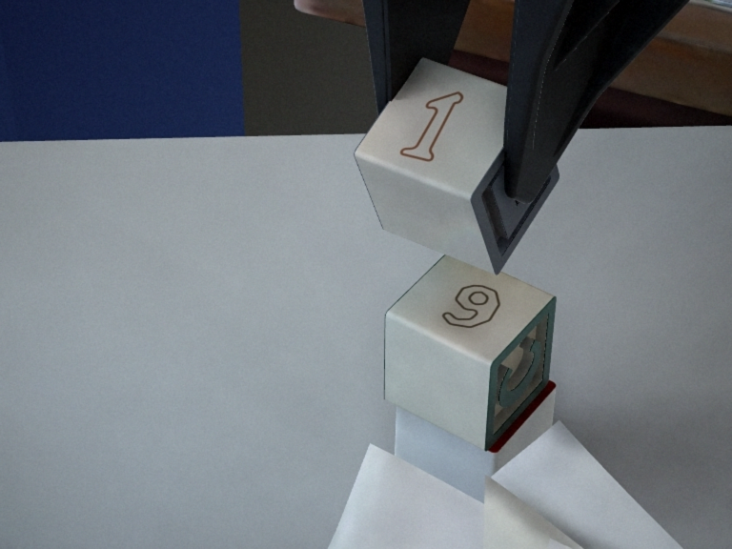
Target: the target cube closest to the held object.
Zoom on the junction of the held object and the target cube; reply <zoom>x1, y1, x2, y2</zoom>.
<zoom>150, 0, 580, 430</zoom>
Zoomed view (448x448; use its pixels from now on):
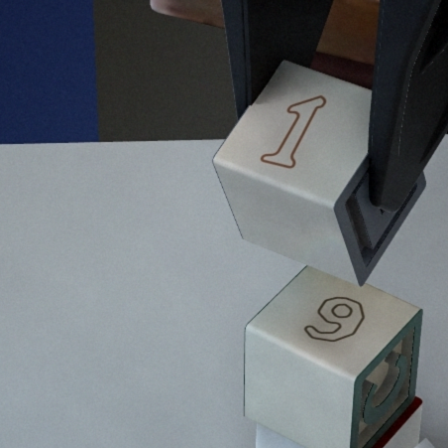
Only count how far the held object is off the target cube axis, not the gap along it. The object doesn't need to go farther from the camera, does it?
No, it doesn't.
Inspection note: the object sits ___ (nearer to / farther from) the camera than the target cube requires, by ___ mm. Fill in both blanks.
Farther from, 0.9 mm
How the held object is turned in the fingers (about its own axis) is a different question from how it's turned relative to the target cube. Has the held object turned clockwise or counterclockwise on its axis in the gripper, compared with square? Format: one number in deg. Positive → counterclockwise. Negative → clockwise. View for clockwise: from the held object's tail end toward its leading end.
2
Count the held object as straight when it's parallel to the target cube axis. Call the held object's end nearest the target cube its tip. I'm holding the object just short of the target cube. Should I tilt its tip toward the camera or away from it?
Toward the camera.
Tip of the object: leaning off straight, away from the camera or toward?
Away
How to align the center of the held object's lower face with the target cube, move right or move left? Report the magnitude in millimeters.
right, 1.3 mm
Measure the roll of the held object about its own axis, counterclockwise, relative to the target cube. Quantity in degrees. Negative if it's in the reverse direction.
1
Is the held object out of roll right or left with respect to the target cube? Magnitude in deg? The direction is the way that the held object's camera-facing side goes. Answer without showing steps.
right, 1 deg
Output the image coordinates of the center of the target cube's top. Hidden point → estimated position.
(334, 316)
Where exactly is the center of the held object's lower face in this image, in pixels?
(335, 213)
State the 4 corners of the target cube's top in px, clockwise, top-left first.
(243, 325), (314, 256), (424, 307), (355, 380)
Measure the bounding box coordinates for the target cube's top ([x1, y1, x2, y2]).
[243, 256, 424, 380]
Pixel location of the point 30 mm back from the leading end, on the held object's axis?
(310, 132)
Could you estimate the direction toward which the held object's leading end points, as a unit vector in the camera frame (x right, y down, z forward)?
[0.22, 0.53, 0.82]
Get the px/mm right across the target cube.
4.3
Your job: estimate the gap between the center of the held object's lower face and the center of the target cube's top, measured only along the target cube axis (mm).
29.9 mm
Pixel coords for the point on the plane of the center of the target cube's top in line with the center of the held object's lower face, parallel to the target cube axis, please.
(329, 313)
